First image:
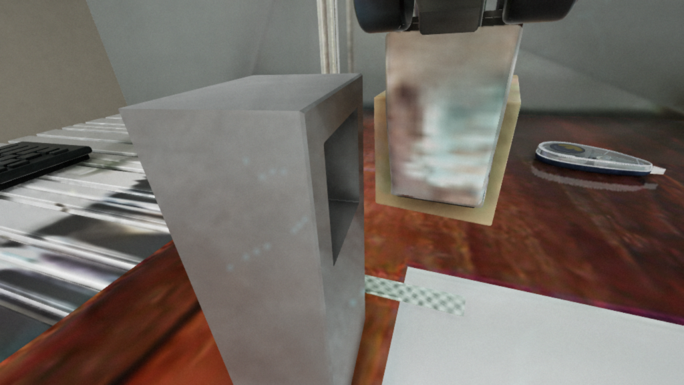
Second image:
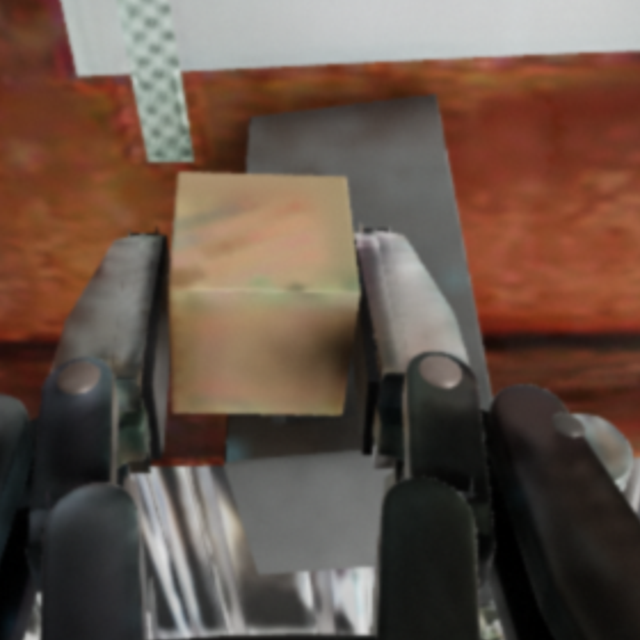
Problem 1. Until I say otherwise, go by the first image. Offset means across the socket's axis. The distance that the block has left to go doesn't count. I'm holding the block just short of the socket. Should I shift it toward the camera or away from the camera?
I should shift it toward the camera.
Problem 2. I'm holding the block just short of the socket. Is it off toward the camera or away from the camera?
It's off away from the camera.
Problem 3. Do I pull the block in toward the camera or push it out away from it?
Pull it in toward the camera, 13.3 mm.
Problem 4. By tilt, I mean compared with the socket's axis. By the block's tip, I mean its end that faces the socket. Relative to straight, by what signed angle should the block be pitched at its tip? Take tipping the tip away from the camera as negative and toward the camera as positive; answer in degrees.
+11°
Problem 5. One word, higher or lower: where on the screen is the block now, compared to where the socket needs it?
higher
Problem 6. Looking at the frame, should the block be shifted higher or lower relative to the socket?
Lower
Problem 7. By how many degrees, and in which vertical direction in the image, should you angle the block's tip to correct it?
4° down
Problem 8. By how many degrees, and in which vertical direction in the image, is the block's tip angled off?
4° up
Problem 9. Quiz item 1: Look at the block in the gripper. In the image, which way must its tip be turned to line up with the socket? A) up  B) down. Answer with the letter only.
B
